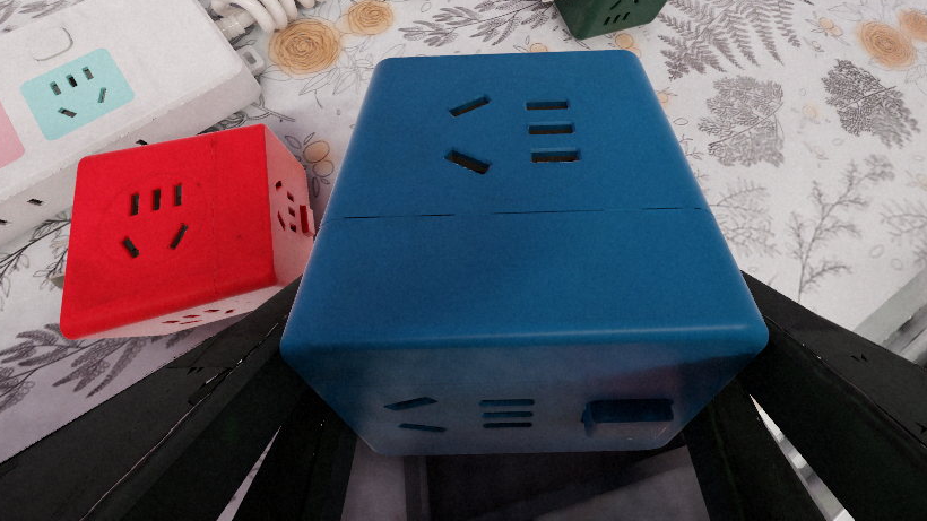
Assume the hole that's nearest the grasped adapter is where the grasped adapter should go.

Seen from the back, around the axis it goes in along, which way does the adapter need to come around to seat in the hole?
Counterclockwise

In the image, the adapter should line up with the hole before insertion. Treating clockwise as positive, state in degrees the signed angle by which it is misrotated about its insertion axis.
+13°

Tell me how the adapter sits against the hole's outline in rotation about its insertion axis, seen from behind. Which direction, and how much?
Clockwise, 13 degrees

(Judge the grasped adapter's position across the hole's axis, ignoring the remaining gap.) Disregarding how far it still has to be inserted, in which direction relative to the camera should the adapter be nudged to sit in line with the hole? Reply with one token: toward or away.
toward

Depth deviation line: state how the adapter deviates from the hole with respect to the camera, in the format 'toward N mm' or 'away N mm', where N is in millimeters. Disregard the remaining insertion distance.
away 0.8 mm

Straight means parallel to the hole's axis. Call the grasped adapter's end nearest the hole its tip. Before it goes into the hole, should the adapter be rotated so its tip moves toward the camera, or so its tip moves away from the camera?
It should be rotated so its tip moves toward the camera.

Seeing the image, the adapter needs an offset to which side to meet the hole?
The right
